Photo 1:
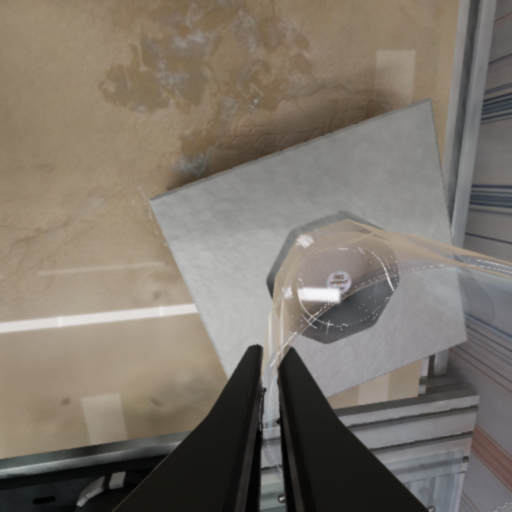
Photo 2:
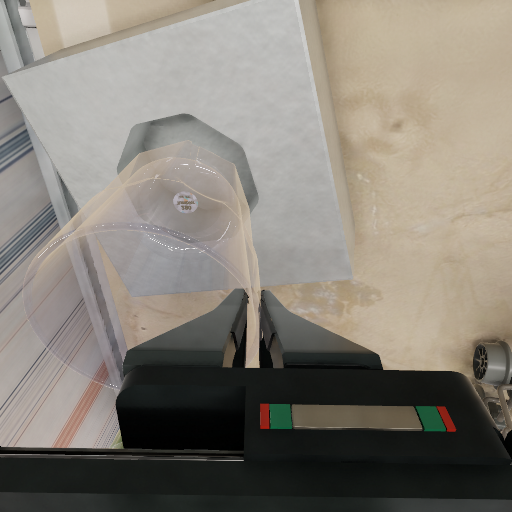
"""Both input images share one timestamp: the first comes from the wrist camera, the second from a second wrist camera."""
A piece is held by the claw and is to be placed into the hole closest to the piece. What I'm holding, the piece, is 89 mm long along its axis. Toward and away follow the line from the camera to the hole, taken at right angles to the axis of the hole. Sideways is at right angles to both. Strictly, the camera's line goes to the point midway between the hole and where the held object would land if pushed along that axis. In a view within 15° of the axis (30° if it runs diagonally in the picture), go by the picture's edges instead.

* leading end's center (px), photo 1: [337, 280]
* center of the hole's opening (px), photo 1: [335, 280]
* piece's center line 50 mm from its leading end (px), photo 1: [370, 331]
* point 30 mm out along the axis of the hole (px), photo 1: [361, 302]
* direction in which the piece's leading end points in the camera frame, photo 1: [0.01, -0.30, 0.95]
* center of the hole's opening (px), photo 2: [186, 185]
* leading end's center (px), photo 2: [186, 199]
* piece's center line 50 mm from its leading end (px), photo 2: [167, 257]
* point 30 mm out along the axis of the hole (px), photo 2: [166, 216]
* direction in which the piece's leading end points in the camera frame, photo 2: [0.04, -0.59, 0.80]
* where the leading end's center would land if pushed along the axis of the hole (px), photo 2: [191, 191]
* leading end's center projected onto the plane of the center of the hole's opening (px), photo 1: [331, 275]
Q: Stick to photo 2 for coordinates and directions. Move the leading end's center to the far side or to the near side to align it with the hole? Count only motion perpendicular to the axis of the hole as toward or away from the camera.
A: near side
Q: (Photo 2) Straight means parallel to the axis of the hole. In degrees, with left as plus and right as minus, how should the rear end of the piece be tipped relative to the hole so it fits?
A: +7°
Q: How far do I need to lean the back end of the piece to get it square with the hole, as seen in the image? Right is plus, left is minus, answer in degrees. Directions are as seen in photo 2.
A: -7°
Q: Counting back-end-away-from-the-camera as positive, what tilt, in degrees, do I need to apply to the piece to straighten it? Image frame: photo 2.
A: 7 degrees
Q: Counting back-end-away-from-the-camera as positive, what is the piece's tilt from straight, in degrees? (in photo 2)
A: -7 degrees
